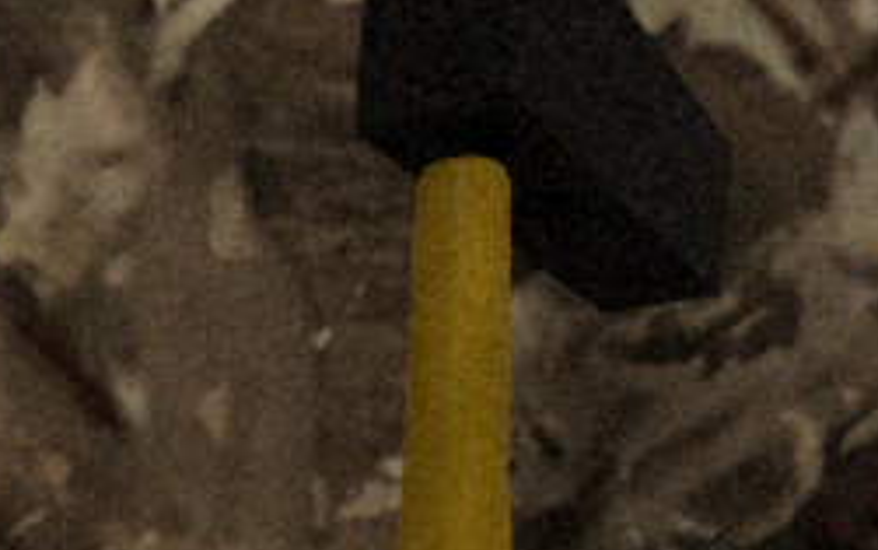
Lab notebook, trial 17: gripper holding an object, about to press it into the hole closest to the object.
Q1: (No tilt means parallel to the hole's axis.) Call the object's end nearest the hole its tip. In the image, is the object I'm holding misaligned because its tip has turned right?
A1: No
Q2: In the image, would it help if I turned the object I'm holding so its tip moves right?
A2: Yes
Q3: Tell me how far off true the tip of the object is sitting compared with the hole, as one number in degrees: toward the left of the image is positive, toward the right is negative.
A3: 3°
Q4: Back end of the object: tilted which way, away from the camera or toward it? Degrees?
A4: Away from the camera, 4°
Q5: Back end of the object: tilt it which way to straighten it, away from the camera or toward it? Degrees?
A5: Toward the camera, 4°
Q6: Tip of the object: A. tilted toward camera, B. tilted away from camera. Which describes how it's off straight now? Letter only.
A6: A
